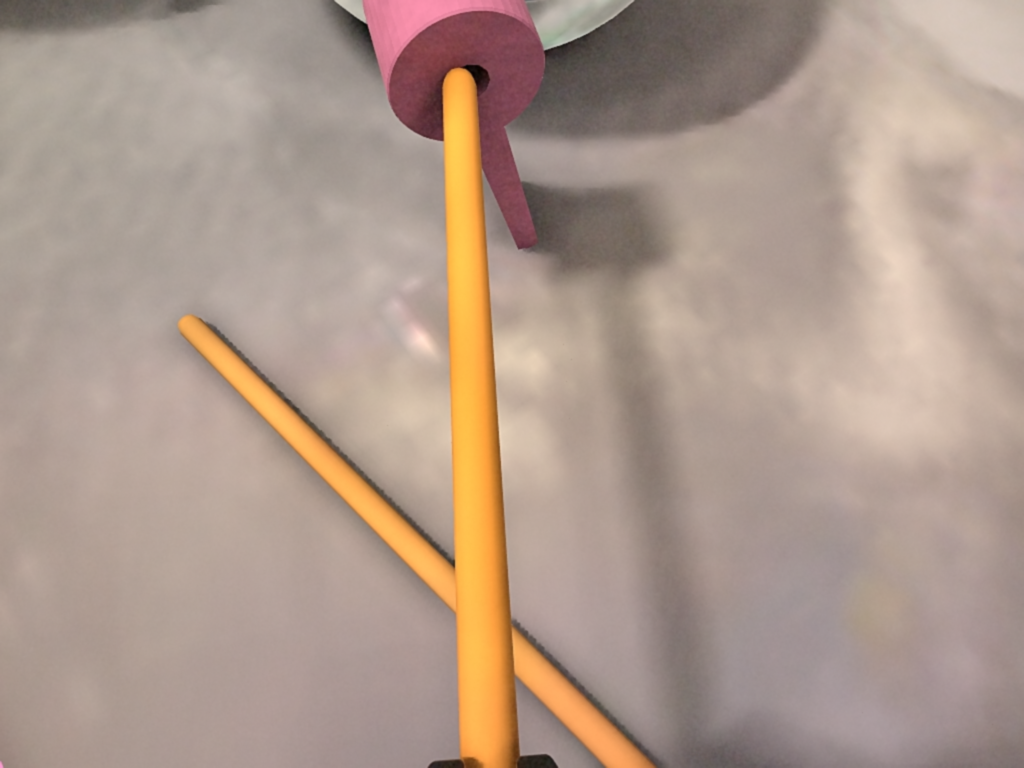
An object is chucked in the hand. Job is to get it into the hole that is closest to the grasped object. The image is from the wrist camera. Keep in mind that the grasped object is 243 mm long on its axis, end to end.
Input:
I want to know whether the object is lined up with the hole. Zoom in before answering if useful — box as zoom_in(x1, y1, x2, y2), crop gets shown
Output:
zoom_in(360, 0, 560, 200)
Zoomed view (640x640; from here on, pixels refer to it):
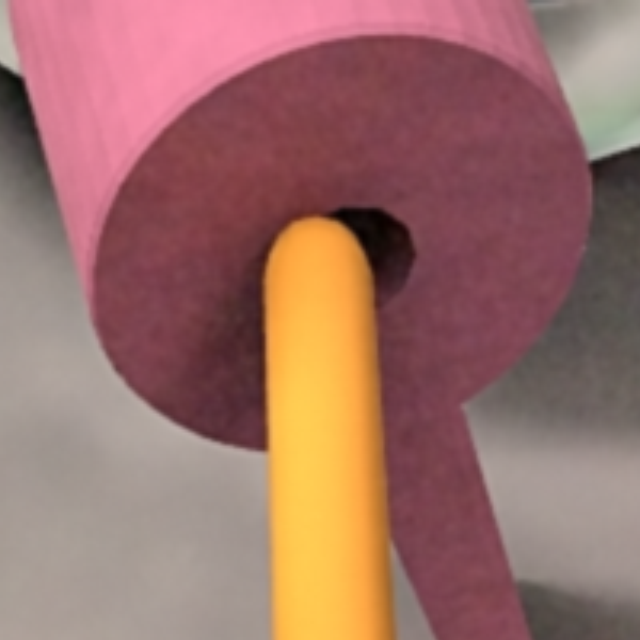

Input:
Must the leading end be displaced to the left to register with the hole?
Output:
No

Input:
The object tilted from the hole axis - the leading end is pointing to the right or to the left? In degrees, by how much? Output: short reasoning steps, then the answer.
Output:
Leading end at (317, 253)
20 mm back along its center line: (328, 508)
If it were straight, that would be at (402, 509)
The difference has a component of 68.9 px to the left
At about 17.42 px/mm, that's 68.9 / 17.42 = 4.0 mm
Its rear end leans asin(4.0 / 20) = 12° that way, so its leading end points to the right
Answer: 12° right

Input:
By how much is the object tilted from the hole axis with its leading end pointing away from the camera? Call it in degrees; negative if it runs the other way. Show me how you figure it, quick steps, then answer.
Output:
If it were straight, the object would be seen about 45° from end-on
It's seen about 41° from end-on
Its rear end leans 45 - 41 = 4° nearer to the camera, so its leading end points further from the camera
Answer: 4

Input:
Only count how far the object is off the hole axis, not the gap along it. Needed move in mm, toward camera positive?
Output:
-3.5 mm

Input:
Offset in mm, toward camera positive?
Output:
3.5 mm
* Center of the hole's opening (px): (346, 266)
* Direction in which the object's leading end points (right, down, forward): [-0.07, -0.92, 0.40]
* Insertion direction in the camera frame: [-0.27, -0.90, 0.34]
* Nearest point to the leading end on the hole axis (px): (353, 286)
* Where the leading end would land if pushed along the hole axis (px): (310, 232)
